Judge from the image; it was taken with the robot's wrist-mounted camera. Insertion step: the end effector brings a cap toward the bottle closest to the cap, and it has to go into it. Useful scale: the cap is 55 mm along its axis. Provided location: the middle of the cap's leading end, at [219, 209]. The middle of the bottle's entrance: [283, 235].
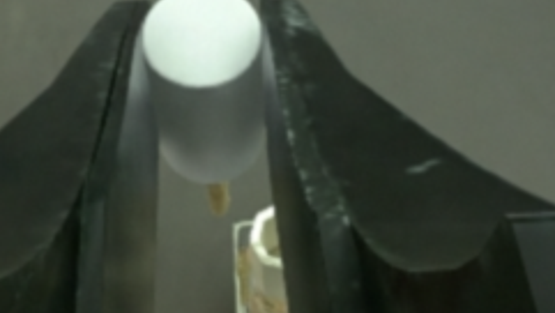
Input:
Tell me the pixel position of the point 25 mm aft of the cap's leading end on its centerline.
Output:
[212, 141]

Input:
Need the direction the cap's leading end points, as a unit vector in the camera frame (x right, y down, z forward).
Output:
[0.05, 0.60, 0.80]

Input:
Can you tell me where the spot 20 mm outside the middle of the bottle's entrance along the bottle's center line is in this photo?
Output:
[282, 187]

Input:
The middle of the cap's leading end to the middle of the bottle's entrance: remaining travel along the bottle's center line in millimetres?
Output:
3 mm

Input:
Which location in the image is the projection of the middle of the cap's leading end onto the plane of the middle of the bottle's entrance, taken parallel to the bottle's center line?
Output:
[220, 215]

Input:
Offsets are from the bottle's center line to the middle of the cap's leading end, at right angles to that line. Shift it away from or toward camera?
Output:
Toward

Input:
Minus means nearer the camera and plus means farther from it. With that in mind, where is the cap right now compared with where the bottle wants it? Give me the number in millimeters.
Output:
+4 mm

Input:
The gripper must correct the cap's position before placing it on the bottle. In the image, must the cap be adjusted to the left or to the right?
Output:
To the right

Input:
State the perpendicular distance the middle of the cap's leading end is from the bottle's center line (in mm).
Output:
11
